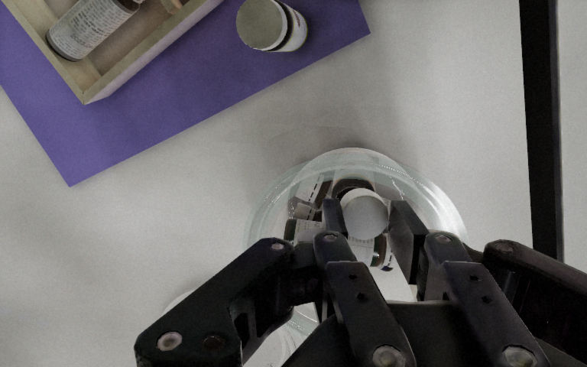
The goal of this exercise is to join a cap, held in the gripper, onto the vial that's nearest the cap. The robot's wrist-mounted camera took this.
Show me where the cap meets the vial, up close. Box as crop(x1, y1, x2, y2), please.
crop(310, 150, 410, 250)
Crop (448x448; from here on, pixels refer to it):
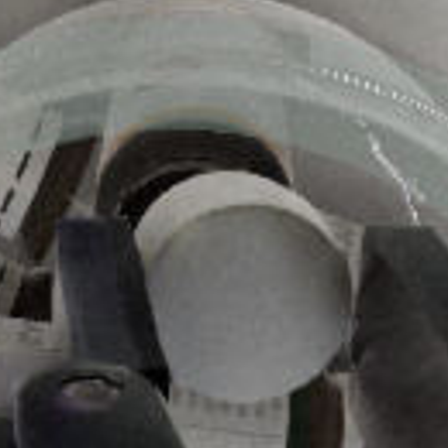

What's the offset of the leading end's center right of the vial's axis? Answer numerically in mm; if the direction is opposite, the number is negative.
+3.5

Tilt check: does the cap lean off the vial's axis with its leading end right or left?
Left

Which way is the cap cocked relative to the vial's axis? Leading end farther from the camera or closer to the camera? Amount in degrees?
Farther, 6°

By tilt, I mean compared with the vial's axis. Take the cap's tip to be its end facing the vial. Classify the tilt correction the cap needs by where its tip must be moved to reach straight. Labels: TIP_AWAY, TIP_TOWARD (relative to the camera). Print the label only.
TIP_TOWARD
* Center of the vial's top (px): (192, 242)
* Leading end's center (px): (224, 263)
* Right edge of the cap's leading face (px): (322, 260)
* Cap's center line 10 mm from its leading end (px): (240, 293)
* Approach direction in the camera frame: [0.16, -0.34, 0.93]
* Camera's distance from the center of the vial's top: 19.1 cm
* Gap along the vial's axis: 13.4 mm
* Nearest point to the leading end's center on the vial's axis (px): (191, 291)
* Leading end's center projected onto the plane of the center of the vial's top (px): (223, 216)
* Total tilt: 10°
